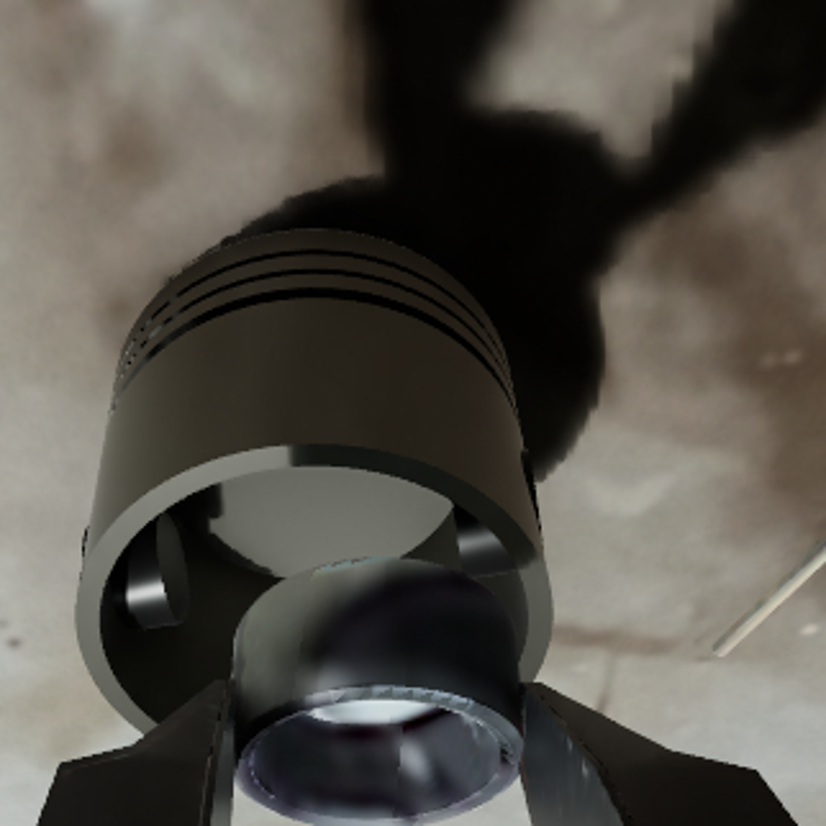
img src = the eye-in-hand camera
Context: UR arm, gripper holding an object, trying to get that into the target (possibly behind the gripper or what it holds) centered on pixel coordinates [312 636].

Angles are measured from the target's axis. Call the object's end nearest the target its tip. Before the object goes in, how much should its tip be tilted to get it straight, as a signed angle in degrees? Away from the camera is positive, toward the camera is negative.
+11.0°

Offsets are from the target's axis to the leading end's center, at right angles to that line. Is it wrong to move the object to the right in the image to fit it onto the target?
Yes

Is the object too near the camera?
Yes
